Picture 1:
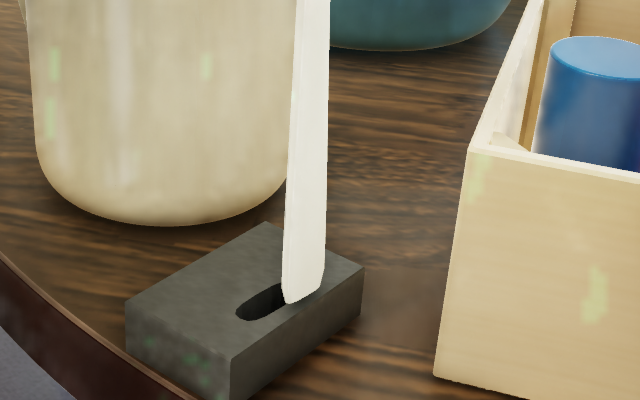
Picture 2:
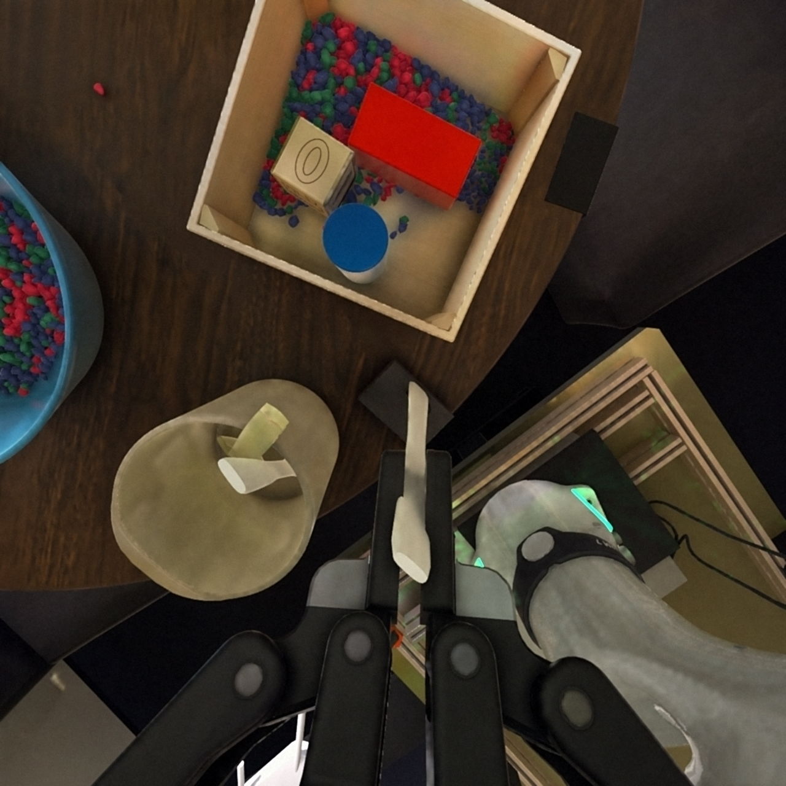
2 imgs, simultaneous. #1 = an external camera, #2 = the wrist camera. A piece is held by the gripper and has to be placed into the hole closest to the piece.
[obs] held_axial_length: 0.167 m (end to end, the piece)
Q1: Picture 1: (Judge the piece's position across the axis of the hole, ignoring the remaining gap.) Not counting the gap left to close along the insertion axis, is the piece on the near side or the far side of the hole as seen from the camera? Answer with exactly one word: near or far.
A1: far

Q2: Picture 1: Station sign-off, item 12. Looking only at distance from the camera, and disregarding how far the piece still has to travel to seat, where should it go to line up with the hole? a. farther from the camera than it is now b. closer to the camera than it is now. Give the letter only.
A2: b

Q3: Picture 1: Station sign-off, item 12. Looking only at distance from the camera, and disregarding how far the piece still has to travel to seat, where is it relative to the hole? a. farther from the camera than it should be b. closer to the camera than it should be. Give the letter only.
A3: a

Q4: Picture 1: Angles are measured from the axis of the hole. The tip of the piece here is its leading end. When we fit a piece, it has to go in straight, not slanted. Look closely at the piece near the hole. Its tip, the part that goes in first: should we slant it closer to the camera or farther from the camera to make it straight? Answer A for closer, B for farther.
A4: B

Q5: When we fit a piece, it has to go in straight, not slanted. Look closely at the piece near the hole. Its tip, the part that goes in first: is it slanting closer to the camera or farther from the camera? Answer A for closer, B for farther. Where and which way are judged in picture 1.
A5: A

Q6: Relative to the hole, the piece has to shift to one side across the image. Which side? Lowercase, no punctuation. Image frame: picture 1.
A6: left

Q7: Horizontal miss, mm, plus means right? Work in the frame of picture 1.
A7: 8 mm

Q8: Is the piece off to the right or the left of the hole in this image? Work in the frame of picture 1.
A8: The right

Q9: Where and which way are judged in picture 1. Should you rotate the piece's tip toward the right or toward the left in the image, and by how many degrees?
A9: Toward the left, 2°
